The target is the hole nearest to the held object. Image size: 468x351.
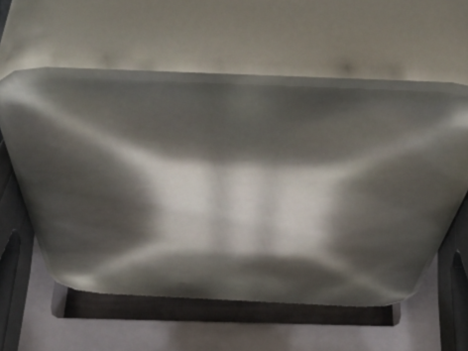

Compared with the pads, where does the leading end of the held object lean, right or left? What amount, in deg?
0°
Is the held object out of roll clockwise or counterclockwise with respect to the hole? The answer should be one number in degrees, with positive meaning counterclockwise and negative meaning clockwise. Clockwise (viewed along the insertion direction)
0
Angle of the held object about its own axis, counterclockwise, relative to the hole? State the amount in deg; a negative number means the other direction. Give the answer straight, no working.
0
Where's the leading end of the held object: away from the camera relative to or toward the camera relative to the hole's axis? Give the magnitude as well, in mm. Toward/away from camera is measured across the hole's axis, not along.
toward, 0.4 mm
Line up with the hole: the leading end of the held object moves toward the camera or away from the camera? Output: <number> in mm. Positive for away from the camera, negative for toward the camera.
+0.4
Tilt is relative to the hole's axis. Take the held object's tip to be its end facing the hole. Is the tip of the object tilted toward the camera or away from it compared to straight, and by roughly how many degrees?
Toward the camera, 4°
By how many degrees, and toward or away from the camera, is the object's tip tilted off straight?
4 degrees, toward the camera.
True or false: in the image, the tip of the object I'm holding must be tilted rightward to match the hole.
True
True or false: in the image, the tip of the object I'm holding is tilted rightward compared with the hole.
False
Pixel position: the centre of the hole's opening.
[226, 272]
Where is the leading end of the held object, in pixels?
[233, 258]
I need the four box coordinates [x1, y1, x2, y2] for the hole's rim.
[48, 221, 401, 326]
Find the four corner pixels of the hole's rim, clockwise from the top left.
[64, 221], [395, 229], [401, 326], [48, 317]
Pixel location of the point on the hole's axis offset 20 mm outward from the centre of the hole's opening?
[222, 237]
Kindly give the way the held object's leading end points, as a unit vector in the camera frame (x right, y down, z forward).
[-0.05, 0.59, 0.80]
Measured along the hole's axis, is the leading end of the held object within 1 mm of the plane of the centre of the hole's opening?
no
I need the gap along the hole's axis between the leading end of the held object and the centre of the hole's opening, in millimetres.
9.2 mm
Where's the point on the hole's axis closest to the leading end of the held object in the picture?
[225, 257]
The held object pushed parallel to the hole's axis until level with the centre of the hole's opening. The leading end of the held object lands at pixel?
[235, 273]
